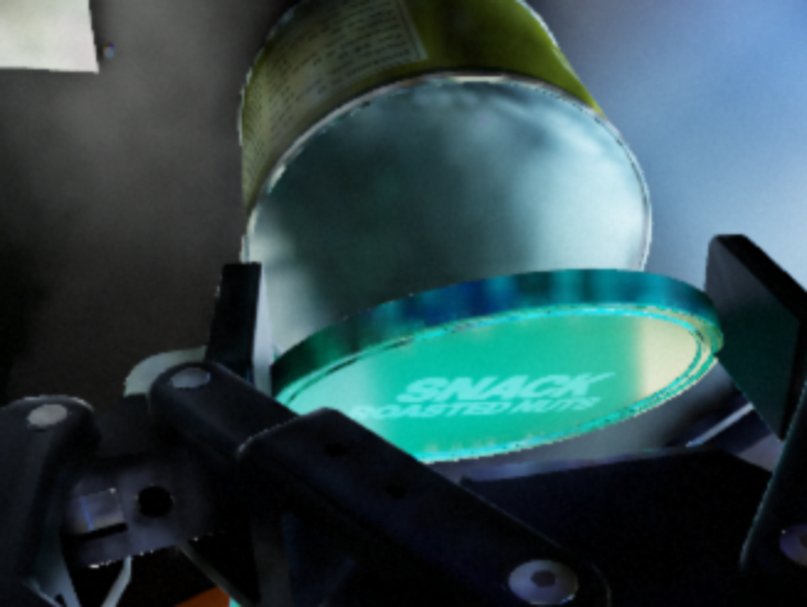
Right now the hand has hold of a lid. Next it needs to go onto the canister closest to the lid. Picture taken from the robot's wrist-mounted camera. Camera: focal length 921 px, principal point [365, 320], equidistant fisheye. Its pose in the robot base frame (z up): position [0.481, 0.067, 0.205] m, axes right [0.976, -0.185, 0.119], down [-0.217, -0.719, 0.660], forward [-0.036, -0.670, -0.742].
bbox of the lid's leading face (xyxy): [257, 268, 716, 439]
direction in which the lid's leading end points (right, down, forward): [-0.13, -0.92, 0.38]
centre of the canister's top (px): [453, 266]
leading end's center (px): [490, 372]
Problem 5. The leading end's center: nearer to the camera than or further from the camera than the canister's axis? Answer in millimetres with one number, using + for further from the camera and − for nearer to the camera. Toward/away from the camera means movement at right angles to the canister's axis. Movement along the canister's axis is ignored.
6
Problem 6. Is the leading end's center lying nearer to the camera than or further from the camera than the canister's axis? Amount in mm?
further, 6 mm
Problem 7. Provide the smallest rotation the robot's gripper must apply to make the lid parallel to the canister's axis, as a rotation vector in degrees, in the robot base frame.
[-25, 4, 0]
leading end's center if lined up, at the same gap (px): [479, 350]
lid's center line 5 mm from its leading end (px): [495, 397]
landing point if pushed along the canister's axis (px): [464, 287]
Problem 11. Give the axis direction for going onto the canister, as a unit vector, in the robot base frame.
[0.00, 0.00, -1.00]
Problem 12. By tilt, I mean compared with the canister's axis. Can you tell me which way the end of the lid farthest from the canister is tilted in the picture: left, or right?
Left
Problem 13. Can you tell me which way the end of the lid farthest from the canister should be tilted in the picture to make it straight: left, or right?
Right
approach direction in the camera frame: [-0.12, -0.66, 0.74]
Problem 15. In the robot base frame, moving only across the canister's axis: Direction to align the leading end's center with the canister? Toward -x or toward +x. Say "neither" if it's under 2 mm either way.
neither
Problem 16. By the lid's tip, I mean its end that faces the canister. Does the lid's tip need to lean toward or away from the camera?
It needs to lean away from the camera.
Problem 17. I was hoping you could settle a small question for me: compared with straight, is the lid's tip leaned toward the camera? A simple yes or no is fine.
Yes
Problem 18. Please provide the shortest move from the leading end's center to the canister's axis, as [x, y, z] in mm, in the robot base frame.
[-1.4, 6.3, 0.0]
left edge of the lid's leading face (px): [269, 414]
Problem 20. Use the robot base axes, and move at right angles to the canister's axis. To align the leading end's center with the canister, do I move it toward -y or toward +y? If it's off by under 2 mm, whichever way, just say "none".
+y
